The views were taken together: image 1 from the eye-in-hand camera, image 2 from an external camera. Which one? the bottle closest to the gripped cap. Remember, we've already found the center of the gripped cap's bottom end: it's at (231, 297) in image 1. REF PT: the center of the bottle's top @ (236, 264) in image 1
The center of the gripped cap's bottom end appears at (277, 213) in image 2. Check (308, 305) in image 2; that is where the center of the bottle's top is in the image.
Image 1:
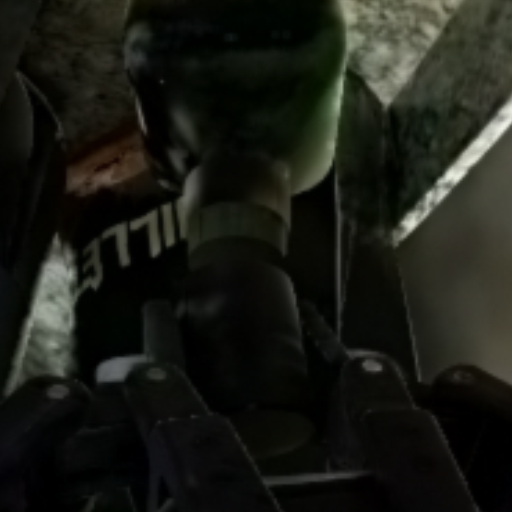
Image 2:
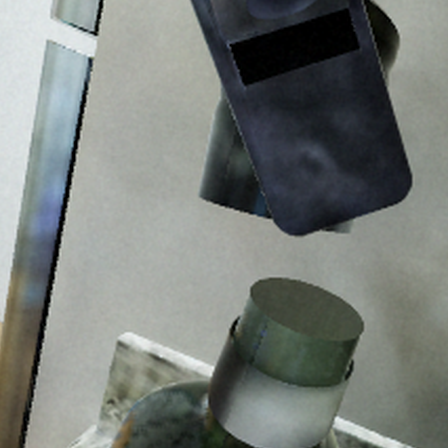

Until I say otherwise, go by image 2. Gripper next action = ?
Tilt the gripped cap's back end 6.0 degrees right and 6.8 degrees closer to the camera, pivoting on its leading end. Shift the gripped cap 13 mm right and 4 mm farther from the camera. Then push it straight on.
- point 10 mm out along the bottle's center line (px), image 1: (236, 295)
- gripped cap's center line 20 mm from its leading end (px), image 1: (240, 369)
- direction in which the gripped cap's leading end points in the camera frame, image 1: [-0.02, -0.81, 0.59]
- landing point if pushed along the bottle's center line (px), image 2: (251, 293)
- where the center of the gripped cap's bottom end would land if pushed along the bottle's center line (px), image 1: (232, 236)

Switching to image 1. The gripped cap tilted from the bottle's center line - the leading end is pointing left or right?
left

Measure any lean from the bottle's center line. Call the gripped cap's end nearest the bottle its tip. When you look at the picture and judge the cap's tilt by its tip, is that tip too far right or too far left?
The tip is too far left.
